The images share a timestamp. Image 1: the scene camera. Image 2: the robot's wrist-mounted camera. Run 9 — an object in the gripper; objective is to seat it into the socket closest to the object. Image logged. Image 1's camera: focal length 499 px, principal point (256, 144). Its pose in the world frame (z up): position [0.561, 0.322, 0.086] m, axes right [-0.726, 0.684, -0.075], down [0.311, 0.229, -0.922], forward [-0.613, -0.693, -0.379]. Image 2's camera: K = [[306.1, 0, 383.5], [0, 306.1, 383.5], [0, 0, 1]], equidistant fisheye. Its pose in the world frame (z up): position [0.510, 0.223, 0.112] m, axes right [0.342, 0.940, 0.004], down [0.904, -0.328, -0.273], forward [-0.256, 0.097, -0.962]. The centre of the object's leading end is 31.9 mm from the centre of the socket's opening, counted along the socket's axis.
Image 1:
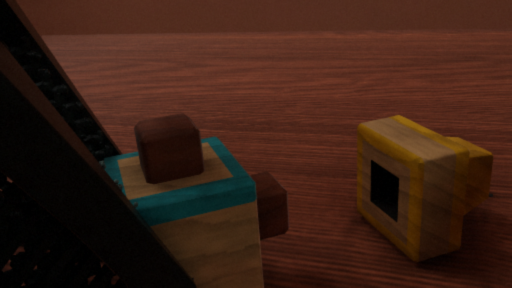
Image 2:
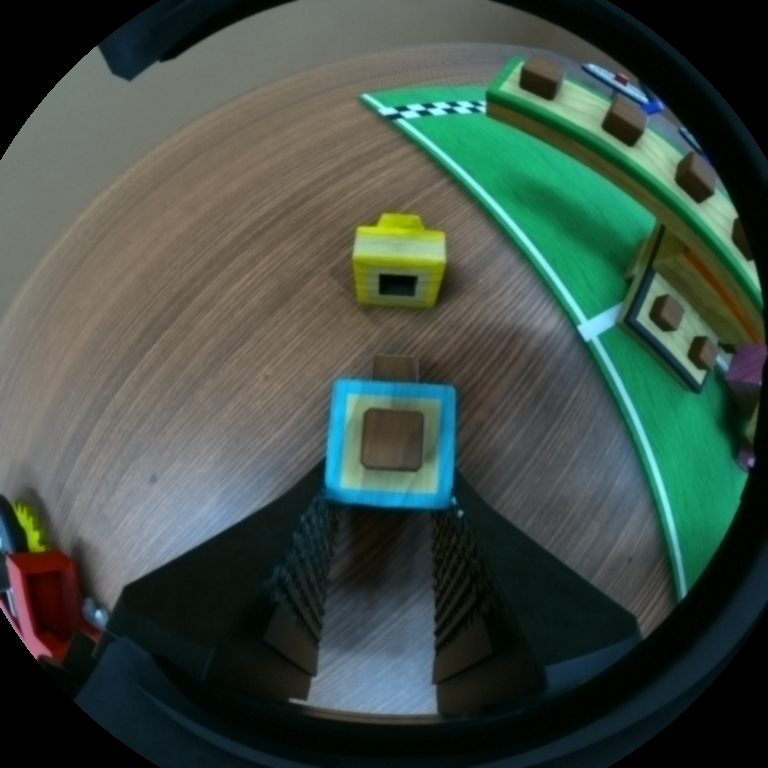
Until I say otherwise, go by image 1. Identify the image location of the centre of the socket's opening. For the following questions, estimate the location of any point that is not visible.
(383, 190)

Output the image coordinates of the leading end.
(280, 200)

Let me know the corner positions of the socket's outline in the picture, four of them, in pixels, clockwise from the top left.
(370, 159), (399, 178), (397, 223), (370, 201)

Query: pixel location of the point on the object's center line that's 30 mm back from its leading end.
(168, 228)

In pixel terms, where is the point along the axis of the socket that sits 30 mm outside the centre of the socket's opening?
(287, 215)

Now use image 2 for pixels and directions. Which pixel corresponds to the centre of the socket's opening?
(397, 285)

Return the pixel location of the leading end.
(395, 361)

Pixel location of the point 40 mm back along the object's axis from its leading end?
(387, 492)

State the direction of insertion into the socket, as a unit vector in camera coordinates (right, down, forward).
[0.06, -0.96, 0.27]

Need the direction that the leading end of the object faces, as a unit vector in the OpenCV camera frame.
[0.06, -0.96, 0.28]

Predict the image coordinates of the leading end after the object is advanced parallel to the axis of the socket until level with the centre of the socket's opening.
(399, 278)

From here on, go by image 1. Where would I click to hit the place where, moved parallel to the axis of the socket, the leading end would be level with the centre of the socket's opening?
(384, 175)

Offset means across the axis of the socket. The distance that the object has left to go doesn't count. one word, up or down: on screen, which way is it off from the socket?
up

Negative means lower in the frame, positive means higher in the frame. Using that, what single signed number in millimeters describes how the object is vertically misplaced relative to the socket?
+4.1 mm

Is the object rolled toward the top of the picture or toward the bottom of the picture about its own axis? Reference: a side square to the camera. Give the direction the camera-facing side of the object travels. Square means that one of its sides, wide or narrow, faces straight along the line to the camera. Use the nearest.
down

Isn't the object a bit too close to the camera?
Yes

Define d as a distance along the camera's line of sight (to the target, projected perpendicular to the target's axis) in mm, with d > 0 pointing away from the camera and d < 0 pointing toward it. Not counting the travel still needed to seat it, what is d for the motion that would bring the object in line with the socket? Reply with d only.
2.9

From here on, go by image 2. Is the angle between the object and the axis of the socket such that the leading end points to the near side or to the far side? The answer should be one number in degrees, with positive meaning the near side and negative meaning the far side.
0
